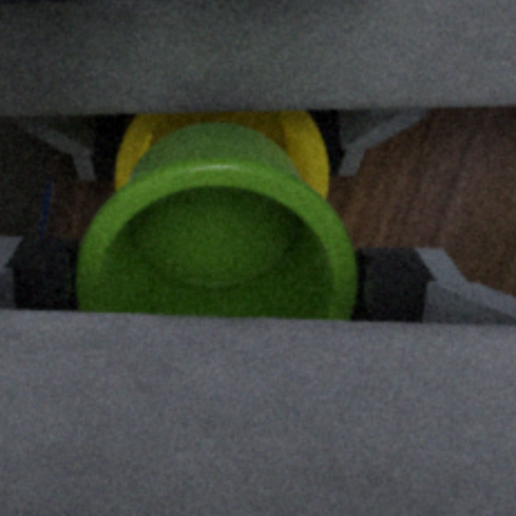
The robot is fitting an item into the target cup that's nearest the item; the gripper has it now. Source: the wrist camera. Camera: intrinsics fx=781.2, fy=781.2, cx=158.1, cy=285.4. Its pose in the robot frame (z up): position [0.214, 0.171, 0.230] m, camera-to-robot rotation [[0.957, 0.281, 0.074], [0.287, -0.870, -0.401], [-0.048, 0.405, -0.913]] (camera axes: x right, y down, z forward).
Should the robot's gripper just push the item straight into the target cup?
Not yet. Swing the item's back end 6 deg to the near side, pivoting on its leading end. Shift the item 2.2 mm right and 3.5 mm to the far side. Then push it straight in.
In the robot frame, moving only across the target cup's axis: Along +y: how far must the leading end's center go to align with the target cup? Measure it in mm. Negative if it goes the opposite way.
-2.4
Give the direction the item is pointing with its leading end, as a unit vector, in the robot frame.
[-0.02, 0.11, -0.99]
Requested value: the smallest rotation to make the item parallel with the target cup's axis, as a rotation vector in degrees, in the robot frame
[-6, -1, 0]
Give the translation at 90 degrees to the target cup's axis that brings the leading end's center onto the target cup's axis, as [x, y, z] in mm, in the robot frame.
[3.3, -2.4, 0.0]
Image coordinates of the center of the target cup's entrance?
(221, 184)
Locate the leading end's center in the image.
(214, 208)
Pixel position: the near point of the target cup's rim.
(215, 96)
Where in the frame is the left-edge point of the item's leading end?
(125, 214)
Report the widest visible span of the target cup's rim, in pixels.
175 px
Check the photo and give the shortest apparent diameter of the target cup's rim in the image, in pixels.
166 px
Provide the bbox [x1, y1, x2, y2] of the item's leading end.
[124, 121, 304, 286]
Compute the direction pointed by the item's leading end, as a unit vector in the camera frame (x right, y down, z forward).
[0.06, -0.50, 0.86]
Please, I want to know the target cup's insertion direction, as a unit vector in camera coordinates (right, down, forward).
[0.05, -0.40, 0.91]
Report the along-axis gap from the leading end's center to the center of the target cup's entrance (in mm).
29.4 mm
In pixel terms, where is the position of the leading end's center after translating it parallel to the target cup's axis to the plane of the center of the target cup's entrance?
(212, 172)
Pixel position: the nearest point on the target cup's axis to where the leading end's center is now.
(224, 222)
